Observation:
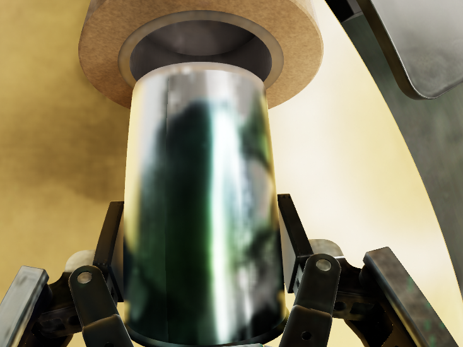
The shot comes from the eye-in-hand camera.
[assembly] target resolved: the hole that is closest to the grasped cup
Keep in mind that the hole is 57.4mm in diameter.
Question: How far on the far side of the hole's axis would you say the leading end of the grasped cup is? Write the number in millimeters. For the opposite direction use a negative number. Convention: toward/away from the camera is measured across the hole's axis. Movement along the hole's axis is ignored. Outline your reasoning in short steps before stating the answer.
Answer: Leading end at (199, 83), hole at (200, 68)
Gap along the axis ≈ 7.2 mm
Pushed straight in, it lands at (199, 68)
Its miss has a component of 0.1 px to the near side
Scale that way ≈ 1.42 px/mm
Offset = 0.1 / 1.42 = 0.1 mm
So: -0.1
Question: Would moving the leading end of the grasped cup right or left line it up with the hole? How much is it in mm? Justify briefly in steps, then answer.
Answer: Leading end at (199, 83), hole at (200, 68)
Gap along the axis ≈ 7.2 mm
Pushed straight in, it lands at (199, 68)
Its miss has a component of 1.1 px left
Scale that way ≈ 2.48 px/mm
Offset = 1.1 / 2.48 = 0.4 mm
So: 0.4 mm right
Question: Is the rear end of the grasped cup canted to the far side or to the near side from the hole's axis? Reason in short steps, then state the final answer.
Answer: If it were straight, the grasped cup would be seen about 57° from end-on
It's seen about 71° from end-on
Its rear end leans 71 - 57 = 14° to the far side, so its leading end points to the near side
So: far side
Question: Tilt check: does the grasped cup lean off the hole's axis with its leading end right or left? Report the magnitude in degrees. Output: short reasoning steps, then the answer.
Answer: Leading end at (199, 83)
50 mm back along its center line: (200, 212)
If it were straight, that would be at (199, 209)
The difference has a component of 1.0 px right
At about 2.79 px/mm, that's 1.0 / 2.79 = 0.4 mm
Its rear end leans asin(0.4 / 50) = 0° that way
So: 0 degrees
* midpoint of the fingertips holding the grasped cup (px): (201, 206)
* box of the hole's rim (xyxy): [129, 20, 272, 103]
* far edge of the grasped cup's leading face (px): (199, 100)
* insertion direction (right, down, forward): [-0.04, -0.96, 0.26]
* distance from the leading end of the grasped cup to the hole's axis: 0.4 mm
